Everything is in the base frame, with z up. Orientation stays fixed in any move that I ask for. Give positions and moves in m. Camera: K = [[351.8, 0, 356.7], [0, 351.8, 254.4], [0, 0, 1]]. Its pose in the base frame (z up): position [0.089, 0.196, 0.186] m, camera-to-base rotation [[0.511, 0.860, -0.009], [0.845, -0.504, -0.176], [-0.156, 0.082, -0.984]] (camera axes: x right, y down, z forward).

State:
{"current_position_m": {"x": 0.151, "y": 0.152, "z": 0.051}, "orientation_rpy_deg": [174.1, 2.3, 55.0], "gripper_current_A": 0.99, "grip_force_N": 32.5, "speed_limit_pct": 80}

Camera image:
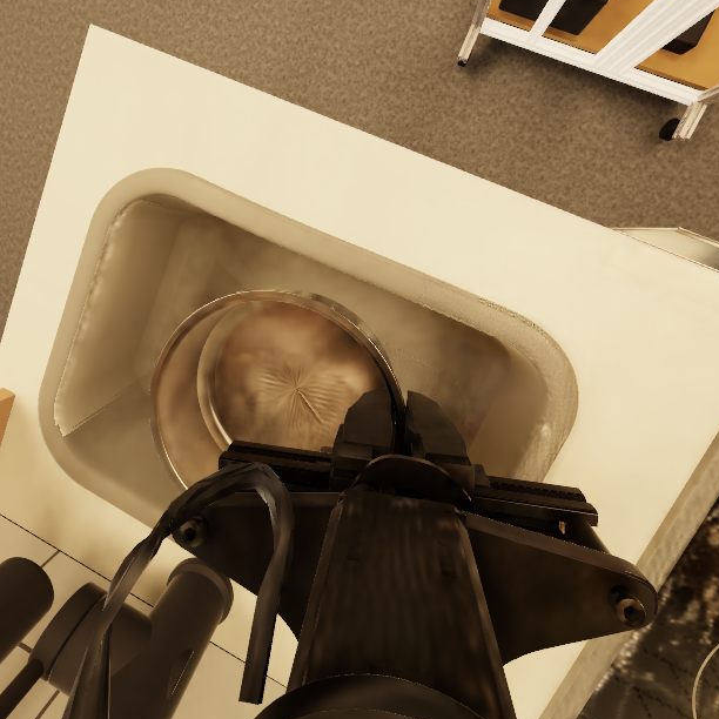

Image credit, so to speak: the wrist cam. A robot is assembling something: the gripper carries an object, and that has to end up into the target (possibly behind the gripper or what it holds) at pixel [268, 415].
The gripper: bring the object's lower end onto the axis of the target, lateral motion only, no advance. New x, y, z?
{"x": 0.159, "y": 0.127, "z": 0.051}
